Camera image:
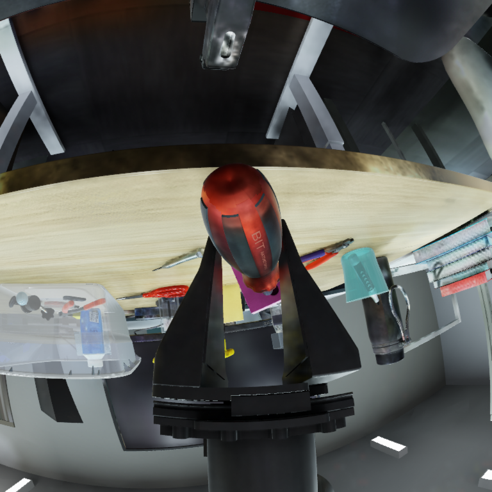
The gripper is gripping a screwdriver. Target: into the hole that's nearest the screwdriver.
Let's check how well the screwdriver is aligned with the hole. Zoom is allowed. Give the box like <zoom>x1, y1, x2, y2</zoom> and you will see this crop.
<zoom>220, 250, 320, 350</zoom>
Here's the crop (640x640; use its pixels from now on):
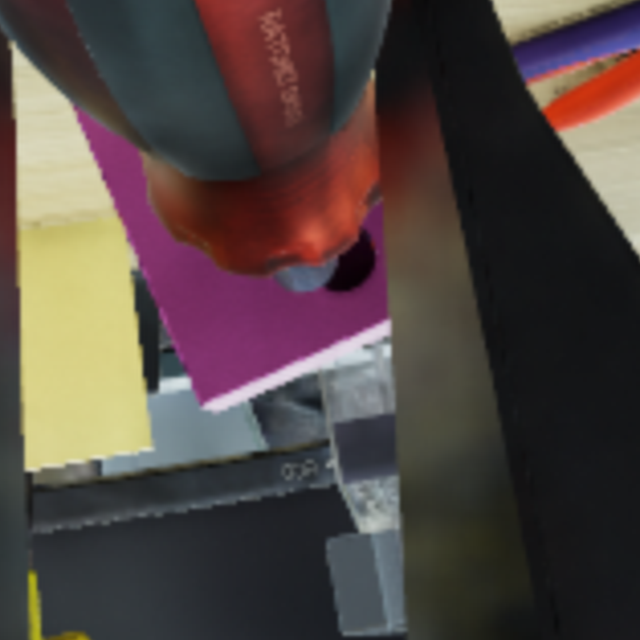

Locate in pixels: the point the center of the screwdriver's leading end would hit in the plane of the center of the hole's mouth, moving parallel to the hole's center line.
(308, 270)

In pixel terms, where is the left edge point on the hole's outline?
(303, 256)

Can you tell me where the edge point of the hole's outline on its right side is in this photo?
(376, 254)

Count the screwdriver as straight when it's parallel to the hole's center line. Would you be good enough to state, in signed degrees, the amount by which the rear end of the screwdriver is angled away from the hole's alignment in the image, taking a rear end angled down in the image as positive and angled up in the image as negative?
-5°

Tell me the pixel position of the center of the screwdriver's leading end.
(302, 257)

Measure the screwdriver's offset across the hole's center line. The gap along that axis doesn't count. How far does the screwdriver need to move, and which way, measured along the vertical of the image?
2.1 mm toward the top

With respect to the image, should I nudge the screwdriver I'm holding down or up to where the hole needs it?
up

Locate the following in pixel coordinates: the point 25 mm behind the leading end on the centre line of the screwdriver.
(287, 214)

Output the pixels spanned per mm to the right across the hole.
6.5

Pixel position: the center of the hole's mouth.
(339, 255)

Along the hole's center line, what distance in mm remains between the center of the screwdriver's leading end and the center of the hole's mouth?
Can't tell exactly when looking along the axis: probably 0 to 21 mm. A look from the side would help.

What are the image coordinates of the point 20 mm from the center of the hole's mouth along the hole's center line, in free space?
(333, 236)
